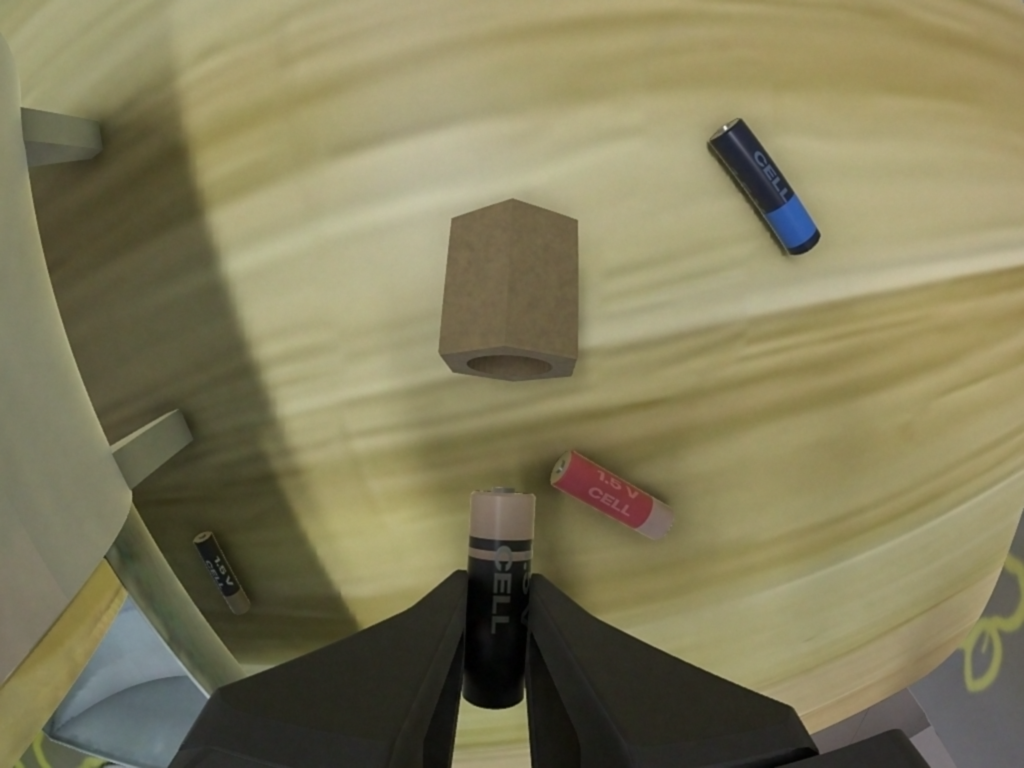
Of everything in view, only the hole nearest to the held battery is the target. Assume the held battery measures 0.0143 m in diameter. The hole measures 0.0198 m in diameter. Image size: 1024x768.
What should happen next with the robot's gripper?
It's lined up and straight, so guide it straight in.
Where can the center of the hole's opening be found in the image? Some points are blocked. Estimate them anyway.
[509, 366]
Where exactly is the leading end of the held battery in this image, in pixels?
[503, 487]
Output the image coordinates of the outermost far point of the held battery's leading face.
[503, 487]
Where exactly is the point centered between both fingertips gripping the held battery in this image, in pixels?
[497, 593]
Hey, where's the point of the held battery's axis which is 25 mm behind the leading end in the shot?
[497, 597]
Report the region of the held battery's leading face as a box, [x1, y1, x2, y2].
[472, 485, 534, 489]
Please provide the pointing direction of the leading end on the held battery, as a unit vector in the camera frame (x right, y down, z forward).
[0.05, -0.98, 0.20]
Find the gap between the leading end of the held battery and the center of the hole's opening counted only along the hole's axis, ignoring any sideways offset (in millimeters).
27.6
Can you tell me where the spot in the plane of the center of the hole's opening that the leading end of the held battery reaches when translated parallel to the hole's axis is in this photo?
[509, 366]
